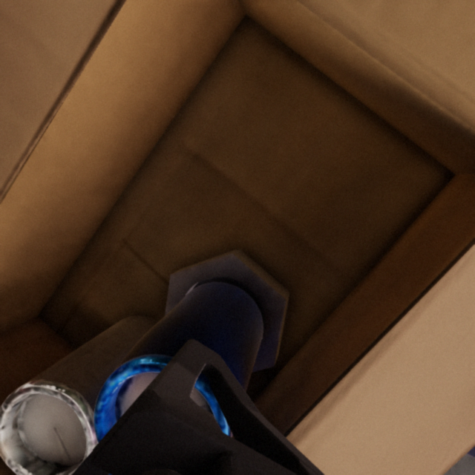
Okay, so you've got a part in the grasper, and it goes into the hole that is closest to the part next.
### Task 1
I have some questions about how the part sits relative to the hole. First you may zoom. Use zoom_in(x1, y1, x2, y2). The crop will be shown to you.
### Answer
zoom_in(140, 280, 300, 440)
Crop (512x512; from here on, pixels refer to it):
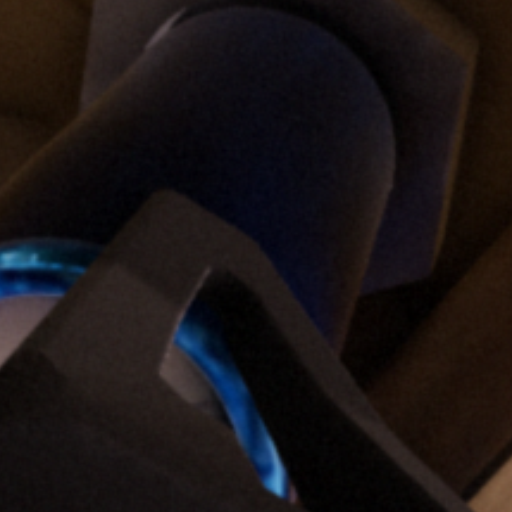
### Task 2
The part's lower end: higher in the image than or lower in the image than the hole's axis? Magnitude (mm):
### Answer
0 mm
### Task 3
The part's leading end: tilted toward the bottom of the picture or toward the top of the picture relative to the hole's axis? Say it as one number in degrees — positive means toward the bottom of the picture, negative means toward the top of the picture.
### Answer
-2
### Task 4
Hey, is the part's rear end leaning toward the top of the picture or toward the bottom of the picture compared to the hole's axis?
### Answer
Down
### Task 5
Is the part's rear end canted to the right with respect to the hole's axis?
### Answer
Yes
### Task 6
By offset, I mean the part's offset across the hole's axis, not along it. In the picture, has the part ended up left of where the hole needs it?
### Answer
No
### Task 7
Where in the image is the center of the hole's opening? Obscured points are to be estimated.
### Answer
(260, 129)
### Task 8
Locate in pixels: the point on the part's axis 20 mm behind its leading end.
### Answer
(231, 181)
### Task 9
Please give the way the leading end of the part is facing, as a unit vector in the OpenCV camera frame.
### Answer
[0.16, -0.17, 0.97]
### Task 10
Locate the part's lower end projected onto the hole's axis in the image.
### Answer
(249, 141)
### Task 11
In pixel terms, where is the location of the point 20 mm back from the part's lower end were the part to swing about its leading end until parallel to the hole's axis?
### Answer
(225, 176)
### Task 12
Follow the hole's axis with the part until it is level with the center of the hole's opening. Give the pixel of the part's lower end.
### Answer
(266, 127)
